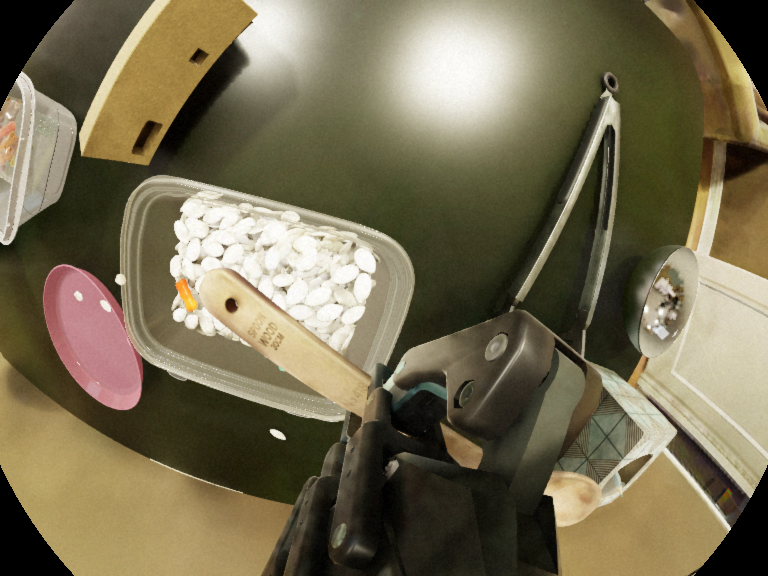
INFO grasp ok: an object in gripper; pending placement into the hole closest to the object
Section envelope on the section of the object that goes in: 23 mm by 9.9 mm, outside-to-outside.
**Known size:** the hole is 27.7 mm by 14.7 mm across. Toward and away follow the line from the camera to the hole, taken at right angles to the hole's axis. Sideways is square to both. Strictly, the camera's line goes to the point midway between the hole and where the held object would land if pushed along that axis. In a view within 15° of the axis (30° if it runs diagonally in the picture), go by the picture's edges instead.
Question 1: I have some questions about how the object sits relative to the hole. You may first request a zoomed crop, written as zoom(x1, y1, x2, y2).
zoom(10, 50, 440, 480)
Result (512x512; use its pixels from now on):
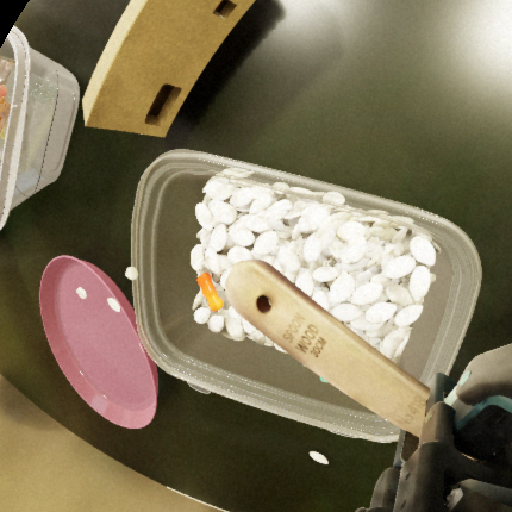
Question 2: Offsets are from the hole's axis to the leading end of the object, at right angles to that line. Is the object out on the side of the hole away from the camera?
No
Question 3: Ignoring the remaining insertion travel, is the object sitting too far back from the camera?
No.
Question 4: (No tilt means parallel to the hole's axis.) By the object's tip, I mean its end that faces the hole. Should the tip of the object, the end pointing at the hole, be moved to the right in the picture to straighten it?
Yes
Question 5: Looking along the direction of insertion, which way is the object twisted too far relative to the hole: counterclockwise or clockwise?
clockwise
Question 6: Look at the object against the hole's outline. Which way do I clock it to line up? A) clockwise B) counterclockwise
B
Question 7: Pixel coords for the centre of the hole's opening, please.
(162, 105)
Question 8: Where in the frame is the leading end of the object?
(233, 271)
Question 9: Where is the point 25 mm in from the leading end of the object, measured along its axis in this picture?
(277, 309)
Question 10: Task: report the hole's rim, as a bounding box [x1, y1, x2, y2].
[142, 82, 182, 126]
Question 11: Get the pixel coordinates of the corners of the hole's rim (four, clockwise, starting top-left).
(163, 82), (182, 88), (161, 126), (142, 123)
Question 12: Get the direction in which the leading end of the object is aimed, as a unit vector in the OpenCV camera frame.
[-0.81, -0.58, -0.06]
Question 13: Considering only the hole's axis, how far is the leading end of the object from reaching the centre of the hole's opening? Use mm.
125 mm
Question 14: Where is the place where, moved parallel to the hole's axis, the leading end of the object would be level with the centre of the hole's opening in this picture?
(152, 108)
